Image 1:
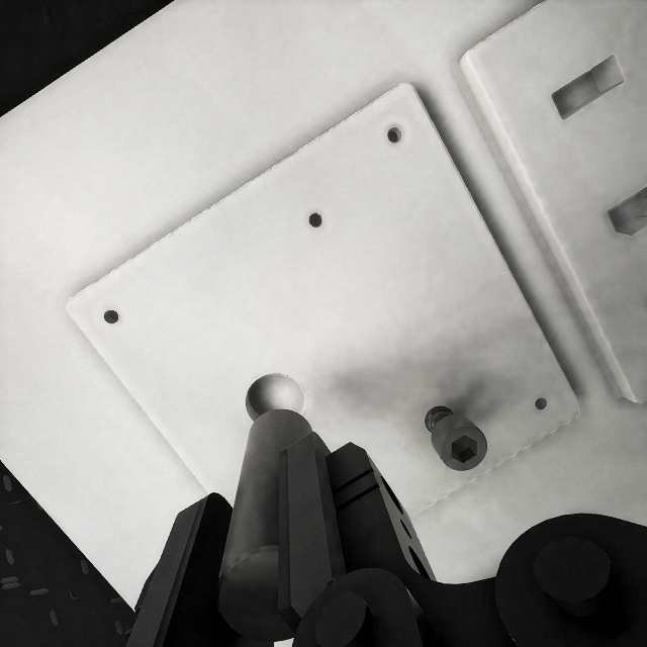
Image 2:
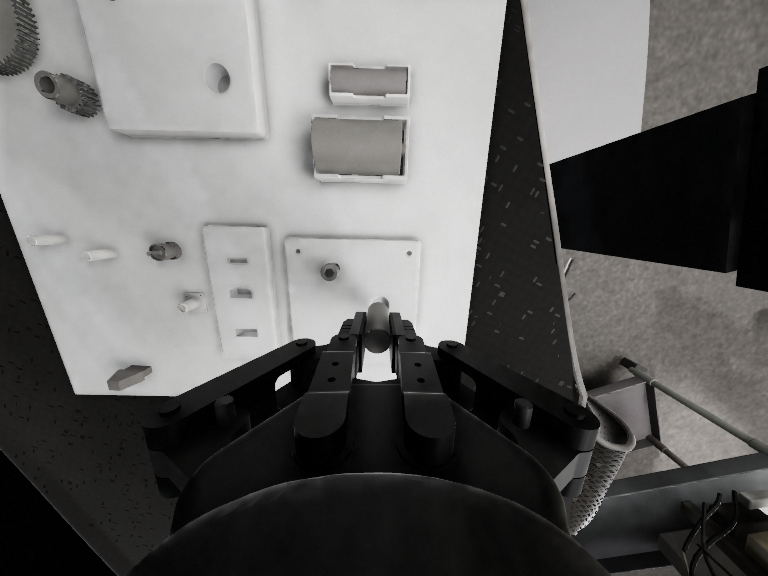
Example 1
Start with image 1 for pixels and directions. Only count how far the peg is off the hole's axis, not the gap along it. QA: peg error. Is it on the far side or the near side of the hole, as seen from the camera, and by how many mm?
Far side, 1.6 mm

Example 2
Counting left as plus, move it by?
1.8 mm

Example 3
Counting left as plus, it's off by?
-1.8 mm

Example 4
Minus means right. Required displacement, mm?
1.8 mm
